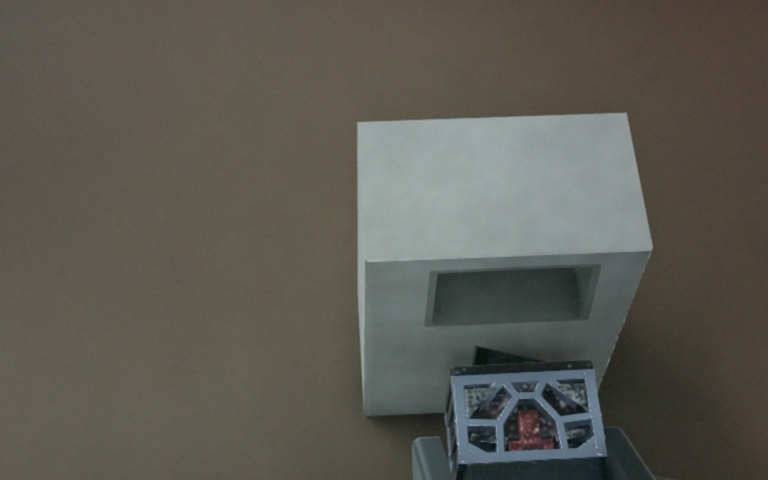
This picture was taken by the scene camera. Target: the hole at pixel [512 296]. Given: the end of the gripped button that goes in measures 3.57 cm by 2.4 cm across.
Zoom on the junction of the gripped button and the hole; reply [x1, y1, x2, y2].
[370, 160, 690, 480]
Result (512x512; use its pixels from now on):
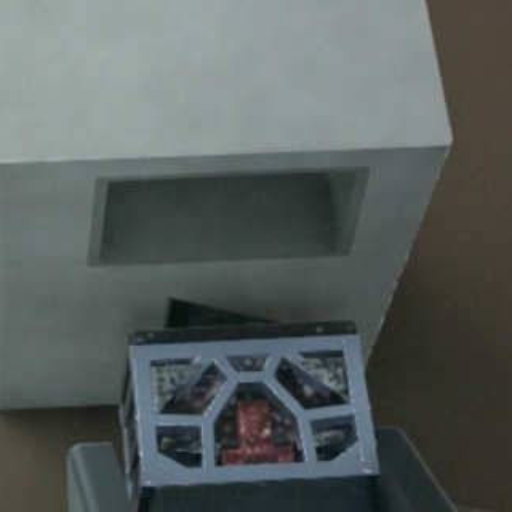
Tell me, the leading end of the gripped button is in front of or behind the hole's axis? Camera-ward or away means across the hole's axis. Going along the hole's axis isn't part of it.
behind
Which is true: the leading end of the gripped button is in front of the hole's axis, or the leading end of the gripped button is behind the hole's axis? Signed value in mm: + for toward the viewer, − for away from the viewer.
-23.1
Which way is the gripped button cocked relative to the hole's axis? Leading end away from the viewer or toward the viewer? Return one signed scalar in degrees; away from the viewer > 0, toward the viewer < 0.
1
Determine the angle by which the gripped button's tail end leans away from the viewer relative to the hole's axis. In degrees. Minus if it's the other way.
-1
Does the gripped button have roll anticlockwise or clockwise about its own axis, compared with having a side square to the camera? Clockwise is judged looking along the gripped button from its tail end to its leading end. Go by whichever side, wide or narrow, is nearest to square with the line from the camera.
clockwise
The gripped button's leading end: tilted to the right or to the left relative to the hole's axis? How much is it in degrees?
left, 1°
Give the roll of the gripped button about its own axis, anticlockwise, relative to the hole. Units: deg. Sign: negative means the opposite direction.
0
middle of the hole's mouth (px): (227,218)
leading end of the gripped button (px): (235,354)
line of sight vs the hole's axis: 62°
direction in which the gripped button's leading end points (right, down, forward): [-0.06, -0.84, 0.53]
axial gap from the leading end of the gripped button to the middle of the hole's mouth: 11.4 mm
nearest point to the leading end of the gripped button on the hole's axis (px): (236,287)
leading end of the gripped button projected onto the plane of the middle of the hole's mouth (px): (227,288)
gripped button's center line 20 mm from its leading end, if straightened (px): (250,477)
